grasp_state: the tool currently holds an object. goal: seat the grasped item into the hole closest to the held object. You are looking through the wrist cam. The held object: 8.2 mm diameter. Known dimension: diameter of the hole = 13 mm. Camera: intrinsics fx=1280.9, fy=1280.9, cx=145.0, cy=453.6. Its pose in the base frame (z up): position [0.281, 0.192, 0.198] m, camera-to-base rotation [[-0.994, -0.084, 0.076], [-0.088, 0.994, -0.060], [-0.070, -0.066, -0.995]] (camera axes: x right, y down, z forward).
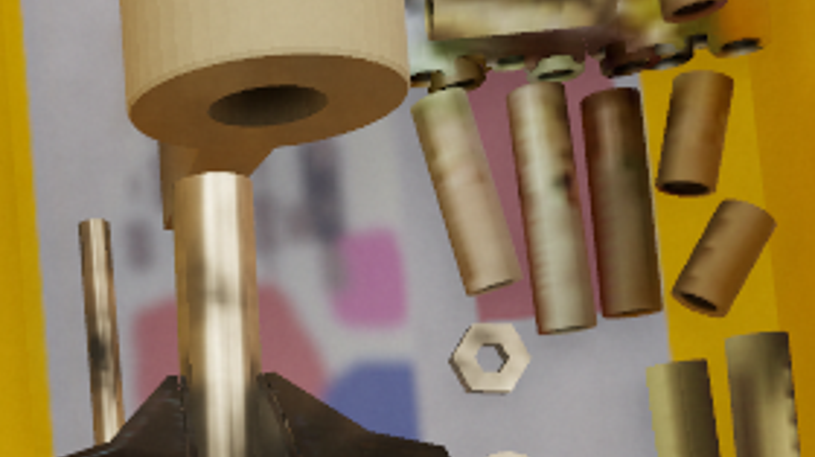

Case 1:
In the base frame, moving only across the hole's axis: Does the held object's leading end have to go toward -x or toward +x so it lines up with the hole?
-x

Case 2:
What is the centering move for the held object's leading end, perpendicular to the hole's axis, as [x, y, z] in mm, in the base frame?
[-6.6, -1.0, -7.2]

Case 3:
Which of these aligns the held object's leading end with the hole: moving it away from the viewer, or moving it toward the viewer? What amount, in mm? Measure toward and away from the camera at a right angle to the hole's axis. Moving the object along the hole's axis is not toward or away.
7.4 mm away

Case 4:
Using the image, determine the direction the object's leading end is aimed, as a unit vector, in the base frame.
[0.13, -0.99, -0.01]

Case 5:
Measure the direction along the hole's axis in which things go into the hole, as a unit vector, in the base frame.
[0.15, -0.99, 0.00]

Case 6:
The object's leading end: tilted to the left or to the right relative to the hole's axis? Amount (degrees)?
1.2 degrees right

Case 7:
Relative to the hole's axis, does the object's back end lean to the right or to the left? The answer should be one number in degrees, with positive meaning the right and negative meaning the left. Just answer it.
-1.2

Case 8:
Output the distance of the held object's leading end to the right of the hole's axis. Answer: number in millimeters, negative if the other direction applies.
-6.5

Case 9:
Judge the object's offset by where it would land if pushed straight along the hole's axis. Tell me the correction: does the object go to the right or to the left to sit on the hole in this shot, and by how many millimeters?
To the right, 6.5 millimeters

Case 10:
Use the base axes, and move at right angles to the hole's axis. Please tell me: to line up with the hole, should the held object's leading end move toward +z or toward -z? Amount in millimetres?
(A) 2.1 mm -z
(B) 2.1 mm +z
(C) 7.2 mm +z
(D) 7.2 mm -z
D

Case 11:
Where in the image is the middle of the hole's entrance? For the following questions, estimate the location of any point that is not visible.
(267, 107)

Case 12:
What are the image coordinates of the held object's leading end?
(211, 184)

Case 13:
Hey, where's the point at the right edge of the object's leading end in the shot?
(252, 182)

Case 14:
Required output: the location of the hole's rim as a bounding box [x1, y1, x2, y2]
[207, 85, 328, 126]

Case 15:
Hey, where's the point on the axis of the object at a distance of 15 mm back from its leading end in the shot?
(218, 328)

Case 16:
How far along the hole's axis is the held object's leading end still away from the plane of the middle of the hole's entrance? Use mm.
10.1 mm

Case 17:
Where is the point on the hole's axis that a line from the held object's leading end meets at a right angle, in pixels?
(274, 198)

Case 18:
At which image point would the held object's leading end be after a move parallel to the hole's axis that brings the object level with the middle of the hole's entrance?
(205, 89)
